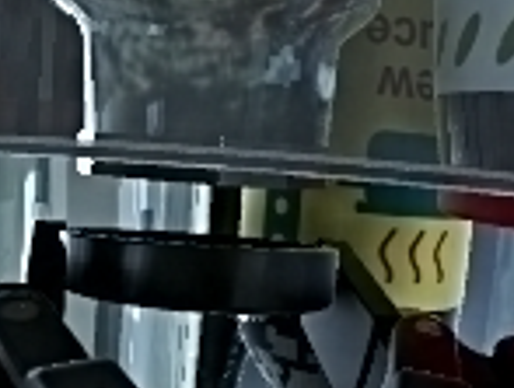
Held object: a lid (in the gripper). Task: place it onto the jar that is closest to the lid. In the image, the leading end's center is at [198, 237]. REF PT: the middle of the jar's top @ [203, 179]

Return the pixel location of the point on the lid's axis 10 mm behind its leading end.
[194, 285]

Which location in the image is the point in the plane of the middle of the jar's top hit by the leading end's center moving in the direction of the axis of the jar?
[203, 179]

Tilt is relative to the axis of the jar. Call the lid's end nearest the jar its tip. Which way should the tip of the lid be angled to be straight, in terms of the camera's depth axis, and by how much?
Toward the camera, 4.5°

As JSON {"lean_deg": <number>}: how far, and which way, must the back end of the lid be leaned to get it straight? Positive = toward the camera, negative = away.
{"lean_deg": -4.5}

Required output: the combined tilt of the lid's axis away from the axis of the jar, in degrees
4.6
